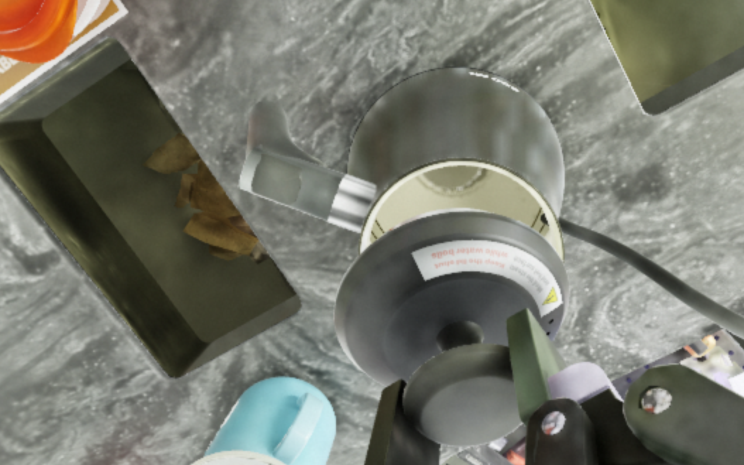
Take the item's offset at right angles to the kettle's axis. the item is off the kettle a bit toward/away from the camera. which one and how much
away, 4 mm

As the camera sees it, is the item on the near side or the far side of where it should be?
the far side

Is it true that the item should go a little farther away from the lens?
No

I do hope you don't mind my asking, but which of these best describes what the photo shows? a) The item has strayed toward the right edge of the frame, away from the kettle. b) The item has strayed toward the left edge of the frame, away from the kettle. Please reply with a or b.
b

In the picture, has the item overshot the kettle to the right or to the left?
It has overshot to the left.

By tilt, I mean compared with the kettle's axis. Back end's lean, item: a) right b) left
a

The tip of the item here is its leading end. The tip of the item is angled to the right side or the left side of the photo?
It is angled to the left side.

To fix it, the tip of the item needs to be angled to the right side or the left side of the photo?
It needs to be angled to the right side.

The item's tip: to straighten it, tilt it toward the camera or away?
Away, by 16°.

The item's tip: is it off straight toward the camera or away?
Toward, by 16°.

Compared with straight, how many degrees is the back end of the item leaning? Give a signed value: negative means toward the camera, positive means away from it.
+16°
